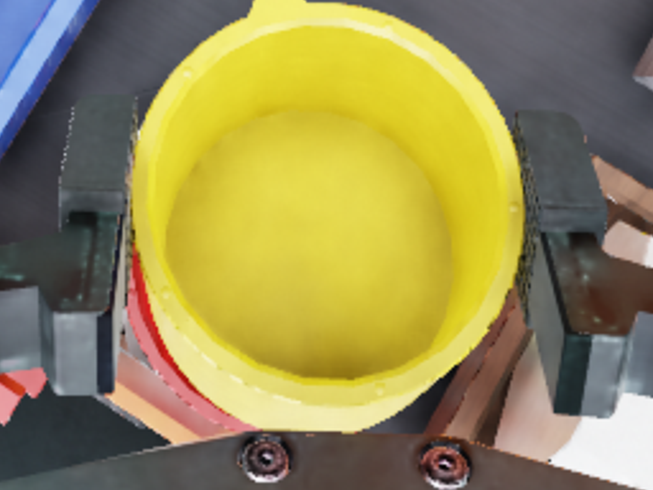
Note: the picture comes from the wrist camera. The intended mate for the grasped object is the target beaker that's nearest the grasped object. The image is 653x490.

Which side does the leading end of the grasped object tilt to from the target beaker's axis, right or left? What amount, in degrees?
1.2° left

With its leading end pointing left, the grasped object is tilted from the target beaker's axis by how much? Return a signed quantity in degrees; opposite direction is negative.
+1.2

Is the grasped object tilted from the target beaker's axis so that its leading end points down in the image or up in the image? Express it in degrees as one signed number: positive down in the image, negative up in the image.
+18.7

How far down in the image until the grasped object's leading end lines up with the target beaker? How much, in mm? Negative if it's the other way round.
+3

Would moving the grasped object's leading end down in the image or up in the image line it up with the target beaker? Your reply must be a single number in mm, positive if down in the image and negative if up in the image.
+3
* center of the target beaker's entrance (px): [292, 257]
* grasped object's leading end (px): [307, 258]
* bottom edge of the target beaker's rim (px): [294, 428]
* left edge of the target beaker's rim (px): [133, 256]
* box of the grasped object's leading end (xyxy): [146, 98, 469, 436]
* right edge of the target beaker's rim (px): [452, 257]
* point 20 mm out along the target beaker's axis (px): [296, 278]
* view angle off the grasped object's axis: 10.9°

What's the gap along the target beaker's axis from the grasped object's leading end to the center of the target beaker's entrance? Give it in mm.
Unclear when looking along the axis: about 12 to 37 mm. A look from the side would settle it.
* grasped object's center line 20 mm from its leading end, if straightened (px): [313, 281]
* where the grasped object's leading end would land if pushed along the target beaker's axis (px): [302, 240]
